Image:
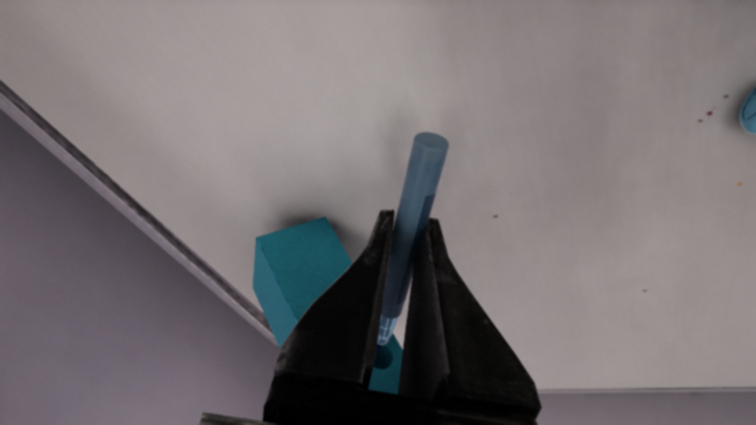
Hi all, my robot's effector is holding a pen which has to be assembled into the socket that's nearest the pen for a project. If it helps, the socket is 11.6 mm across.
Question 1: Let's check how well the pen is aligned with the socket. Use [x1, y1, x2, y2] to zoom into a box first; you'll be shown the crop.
[310, 280, 420, 390]
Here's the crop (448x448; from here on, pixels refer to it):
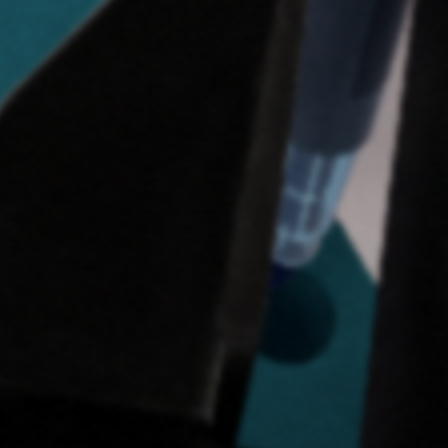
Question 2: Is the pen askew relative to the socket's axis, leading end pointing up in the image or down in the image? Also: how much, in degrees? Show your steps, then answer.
Leading end at x=280, y=280
30 mm back along its center line: x=326, y=94
If it were straight, that would be at x=353, y=165
The difference has a component of 73.2 px up in the image
At about 9.21 px/mm, that's 73.2 / 9.21 = 7.9 mm
Its rear end leans asin(7.9 / 30) = 15° that way, so its leading end points down in the image
So: down, 15°
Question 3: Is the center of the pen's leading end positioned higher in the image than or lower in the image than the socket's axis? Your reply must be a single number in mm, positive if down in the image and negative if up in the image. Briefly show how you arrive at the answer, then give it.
Leading end at x=280, y=280, socket at x=287, y=313
Gap along the axis ≈ 7.3 mm
Pushed straight in, it lands at x=264, y=304
Its miss has a component of 7.4 px up in the image
Scale that way ≈ 8.62 px/mm
Offset = 7.4 / 8.62 = 0.9 mm
So: -0.9
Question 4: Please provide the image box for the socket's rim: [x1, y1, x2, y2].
[237, 264, 336, 364]
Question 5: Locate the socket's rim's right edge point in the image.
x=336, y=318
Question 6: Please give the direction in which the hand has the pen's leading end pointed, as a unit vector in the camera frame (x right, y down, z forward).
[-0.16, 0.80, 0.58]
